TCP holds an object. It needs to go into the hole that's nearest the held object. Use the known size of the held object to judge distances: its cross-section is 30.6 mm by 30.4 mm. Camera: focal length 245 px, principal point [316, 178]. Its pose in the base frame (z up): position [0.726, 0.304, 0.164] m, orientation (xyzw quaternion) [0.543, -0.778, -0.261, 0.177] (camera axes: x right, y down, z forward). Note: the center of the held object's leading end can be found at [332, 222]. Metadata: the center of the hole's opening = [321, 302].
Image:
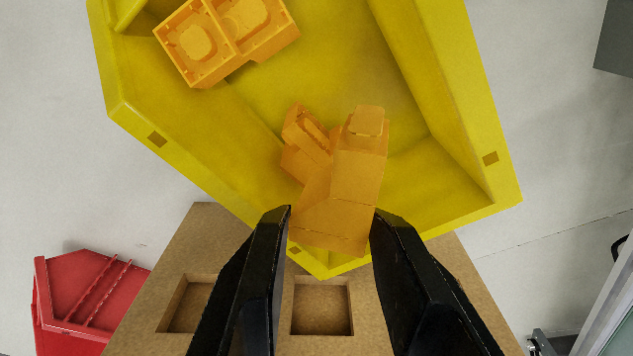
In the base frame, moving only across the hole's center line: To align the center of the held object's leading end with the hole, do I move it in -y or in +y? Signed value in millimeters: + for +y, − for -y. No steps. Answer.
3.2
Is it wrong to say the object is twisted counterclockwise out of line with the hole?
Yes
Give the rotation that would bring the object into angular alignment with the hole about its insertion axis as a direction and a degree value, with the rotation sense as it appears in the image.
anticlockwise 14 deg
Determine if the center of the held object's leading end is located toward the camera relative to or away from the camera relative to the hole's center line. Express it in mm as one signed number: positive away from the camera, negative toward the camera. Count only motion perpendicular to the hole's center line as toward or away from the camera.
1.6
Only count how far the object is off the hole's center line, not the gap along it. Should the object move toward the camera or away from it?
toward
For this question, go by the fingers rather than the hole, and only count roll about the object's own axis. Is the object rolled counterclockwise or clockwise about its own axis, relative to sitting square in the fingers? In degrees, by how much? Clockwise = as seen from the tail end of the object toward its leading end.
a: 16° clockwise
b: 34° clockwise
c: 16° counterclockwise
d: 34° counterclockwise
a
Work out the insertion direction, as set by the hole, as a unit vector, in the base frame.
[-0.93, 0.36, 0.00]
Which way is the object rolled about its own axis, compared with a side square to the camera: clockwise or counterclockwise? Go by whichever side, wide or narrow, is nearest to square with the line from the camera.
Clockwise
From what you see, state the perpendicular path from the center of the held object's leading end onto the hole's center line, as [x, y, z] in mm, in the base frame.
[1.3, 3.2, 1.4]
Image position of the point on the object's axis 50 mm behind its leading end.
[343, 115]
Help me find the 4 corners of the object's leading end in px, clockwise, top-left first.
[309, 195], [370, 207], [363, 258], [288, 240]
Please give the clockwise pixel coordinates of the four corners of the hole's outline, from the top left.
[293, 274], [348, 275], [354, 336], [288, 335]
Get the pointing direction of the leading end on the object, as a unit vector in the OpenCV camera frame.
[-0.03, 0.81, 0.59]
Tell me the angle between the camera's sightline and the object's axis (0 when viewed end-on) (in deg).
44°
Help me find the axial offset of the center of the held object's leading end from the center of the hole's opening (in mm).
69.2 mm
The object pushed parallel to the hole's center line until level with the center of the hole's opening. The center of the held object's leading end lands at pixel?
[326, 300]
